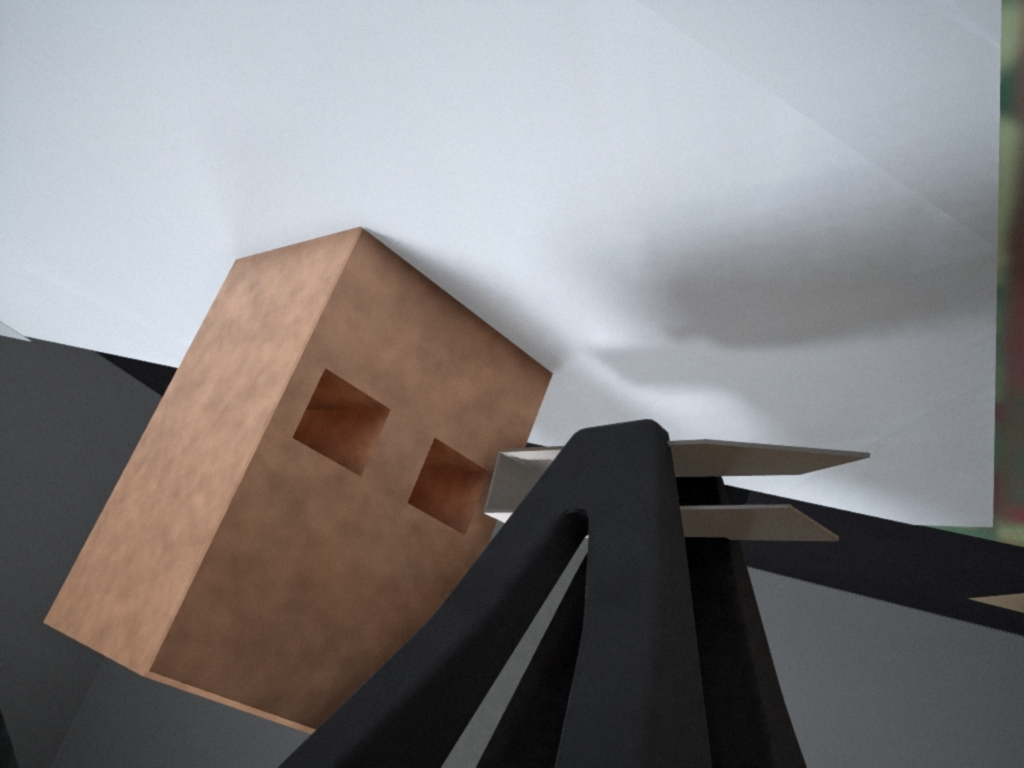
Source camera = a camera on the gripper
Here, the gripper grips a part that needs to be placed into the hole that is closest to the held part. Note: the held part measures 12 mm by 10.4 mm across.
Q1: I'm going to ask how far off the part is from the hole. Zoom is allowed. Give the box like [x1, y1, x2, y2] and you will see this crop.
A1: [290, 210, 770, 690]
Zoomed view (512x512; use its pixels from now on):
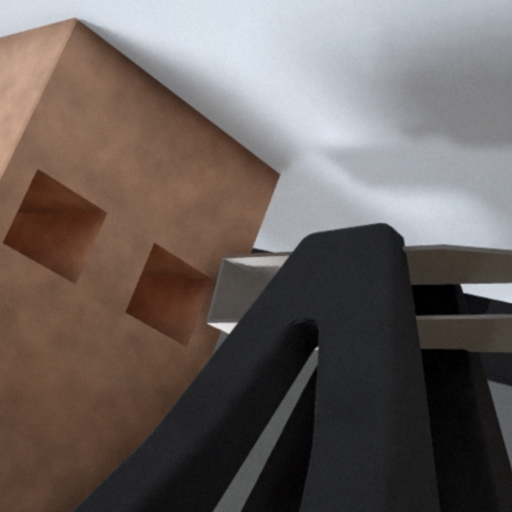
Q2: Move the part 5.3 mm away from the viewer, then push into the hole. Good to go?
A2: No. That move goes the wrong way. Tilt the part's back end 4° toward the bottom of the picture, pivoting on its leading end. Turn it 5° clockwise, as seen from its back end. Move the part 5.3 mm toward the viewer. Then push it straight in.
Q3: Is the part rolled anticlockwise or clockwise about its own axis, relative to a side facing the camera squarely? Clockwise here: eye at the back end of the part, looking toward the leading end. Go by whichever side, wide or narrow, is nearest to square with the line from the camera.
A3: clockwise
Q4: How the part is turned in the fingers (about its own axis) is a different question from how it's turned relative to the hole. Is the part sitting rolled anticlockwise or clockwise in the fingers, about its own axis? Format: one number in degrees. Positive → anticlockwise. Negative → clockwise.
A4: +7
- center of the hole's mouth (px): (170, 295)
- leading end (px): (242, 302)
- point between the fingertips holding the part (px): (384, 253)
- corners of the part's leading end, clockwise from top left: (222, 254), (277, 283), (261, 349), (205, 322)
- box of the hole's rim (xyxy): [125, 242, 213, 347]
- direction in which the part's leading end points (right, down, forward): [-0.69, 0.09, 0.72]
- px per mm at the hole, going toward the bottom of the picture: 6.6
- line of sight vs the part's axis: 44°
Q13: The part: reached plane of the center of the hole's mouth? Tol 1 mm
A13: no
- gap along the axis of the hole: 10.4 mm
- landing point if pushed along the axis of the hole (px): (197, 298)
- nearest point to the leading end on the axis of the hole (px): (215, 299)
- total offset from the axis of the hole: 5.3 mm
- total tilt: 4°
